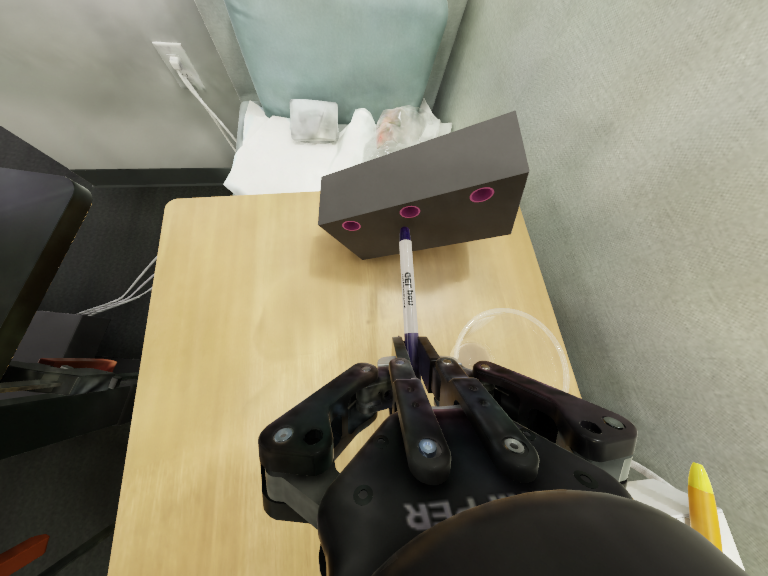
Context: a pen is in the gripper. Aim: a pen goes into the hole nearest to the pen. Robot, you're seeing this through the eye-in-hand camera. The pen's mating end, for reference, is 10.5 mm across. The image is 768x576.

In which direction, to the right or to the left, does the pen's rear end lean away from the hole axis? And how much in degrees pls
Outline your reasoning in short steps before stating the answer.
Leading end at (404, 227)
50 mm back along its center line: (407, 282)
If it were straight, that would be at (406, 282)
The difference has a component of 0.9 px to the right
At about 1.25 px/mm, that's 0.9 / 1.25 = 0.7 mm
Its rear end leans asin(0.7 / 50) = 1° that way, so its leading end points to the left
Answer: Right, 1 degree
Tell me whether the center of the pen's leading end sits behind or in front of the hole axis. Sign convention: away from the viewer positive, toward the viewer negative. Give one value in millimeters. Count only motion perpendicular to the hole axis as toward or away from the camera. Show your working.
Leading end at (404, 227), hole at (409, 212)
Gap along the axis ≈ 8.9 mm
Pushed straight in, it lands at (403, 218)
Its miss has a component of 6.1 px away from the viewer
Scale that way ≈ 0.67 px/mm
Offset = 6.1 / 0.67 = 9.1 mm
Answer: 9.1
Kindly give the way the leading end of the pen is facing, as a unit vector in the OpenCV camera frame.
[-0.02, -0.95, 0.30]
